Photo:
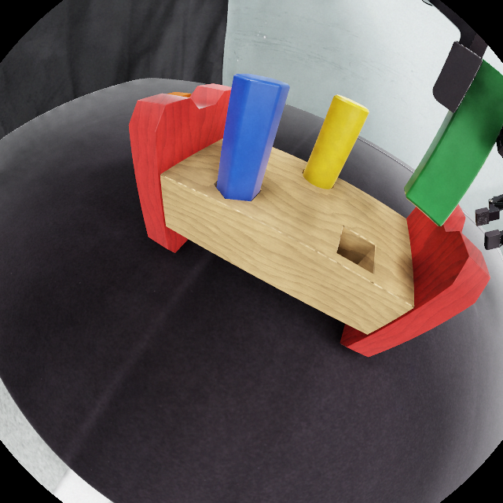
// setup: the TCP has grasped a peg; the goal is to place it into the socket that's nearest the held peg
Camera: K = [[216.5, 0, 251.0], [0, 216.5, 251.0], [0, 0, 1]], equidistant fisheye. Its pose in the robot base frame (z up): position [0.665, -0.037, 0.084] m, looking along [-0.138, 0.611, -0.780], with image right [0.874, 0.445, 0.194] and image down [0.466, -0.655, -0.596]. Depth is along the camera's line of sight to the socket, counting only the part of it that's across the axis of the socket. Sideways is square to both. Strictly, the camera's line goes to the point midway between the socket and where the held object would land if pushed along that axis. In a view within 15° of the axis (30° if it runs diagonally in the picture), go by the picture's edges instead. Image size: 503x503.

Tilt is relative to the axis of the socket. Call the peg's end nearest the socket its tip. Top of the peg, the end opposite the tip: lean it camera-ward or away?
Camera-ward
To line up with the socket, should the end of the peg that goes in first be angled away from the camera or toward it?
away
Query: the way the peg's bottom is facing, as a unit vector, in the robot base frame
[-0.04, -0.19, -0.98]
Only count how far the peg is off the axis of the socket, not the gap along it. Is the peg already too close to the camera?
No
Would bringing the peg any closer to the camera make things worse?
No
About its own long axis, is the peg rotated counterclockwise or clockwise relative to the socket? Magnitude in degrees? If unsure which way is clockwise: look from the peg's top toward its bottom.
13° clockwise
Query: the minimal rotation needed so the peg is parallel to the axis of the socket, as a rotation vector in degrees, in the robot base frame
[11, -2, 0]
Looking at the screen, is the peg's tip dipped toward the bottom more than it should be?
Yes
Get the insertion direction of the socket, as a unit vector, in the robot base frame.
[0.00, 0.00, -1.00]
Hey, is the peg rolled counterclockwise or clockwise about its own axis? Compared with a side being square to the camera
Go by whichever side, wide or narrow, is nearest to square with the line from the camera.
counterclockwise
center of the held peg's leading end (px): (420, 207)
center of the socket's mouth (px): (358, 248)
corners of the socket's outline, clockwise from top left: (343, 225), (375, 244), (373, 273), (336, 252)
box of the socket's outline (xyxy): [336, 225, 375, 273]
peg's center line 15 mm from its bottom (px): (445, 170)
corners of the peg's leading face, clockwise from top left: (402, 189), (433, 215), (440, 229), (404, 197)
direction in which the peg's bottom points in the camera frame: [-0.31, 0.69, 0.66]
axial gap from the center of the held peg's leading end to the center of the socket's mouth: 25.2 mm
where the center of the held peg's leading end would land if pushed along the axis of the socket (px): (379, 254)
